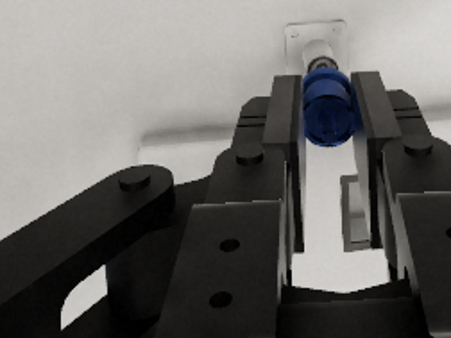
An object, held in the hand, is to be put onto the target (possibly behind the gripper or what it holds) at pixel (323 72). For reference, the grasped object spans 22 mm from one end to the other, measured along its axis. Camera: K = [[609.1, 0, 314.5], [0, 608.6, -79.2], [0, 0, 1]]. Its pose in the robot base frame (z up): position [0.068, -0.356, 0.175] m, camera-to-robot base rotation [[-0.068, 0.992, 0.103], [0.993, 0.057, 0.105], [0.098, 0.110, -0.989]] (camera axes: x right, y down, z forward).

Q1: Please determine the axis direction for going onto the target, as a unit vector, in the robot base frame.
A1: [0.00, 0.00, -1.00]

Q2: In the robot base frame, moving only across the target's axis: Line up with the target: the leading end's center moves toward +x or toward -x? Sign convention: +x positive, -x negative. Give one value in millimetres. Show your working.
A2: Move to the right ≈ 1.0 mm, along [-0.35, 0.94, 0.00]
Move away from the viewer ≈ -4.9 mm, along [0.94, 0.35, 0.00]
x: 1.0 × -0.35 + -4.9 × 0.94 = -5.0 mm
So: -5.0

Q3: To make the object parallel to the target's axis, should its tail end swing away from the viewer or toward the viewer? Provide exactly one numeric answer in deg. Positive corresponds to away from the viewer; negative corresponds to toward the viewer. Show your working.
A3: If it were straight, the object would be seen about 23° from end-on
It's seen about 26° from end-on
Its tail end leans 26 - 23 = 3° away from the viewer, so its leading end points toward the viewer
So: -3

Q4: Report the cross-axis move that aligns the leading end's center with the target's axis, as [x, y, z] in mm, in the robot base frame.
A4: [-4.9, -0.8, 0.0]

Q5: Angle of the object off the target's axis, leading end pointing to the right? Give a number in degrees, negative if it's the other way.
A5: 5

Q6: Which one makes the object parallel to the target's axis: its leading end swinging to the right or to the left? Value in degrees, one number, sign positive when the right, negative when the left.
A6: -5

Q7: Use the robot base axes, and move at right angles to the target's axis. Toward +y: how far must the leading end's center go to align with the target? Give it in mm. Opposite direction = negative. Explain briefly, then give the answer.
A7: Move to the right ≈ 1.0 mm, along [-0.35, 0.94, 0.00]
Move away from the viewer ≈ -4.9 mm, along [0.94, 0.35, 0.00]
y: 1.0 × 0.94 + -4.9 × 0.35 = -0.8 mm
So: -0.8

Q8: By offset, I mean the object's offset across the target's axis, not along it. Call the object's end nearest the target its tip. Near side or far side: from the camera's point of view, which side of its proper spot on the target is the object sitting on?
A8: Far side

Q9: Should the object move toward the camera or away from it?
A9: toward
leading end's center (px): (325, 93)
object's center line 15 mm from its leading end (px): (327, 121)
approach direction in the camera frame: [-0.10, -0.11, 0.99]
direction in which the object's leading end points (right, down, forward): [-0.02, -0.17, 0.98]
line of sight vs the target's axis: 21 degrees
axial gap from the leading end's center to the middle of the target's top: 1.6 mm
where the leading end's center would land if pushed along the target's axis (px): (324, 90)
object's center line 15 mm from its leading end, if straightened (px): (332, 117)
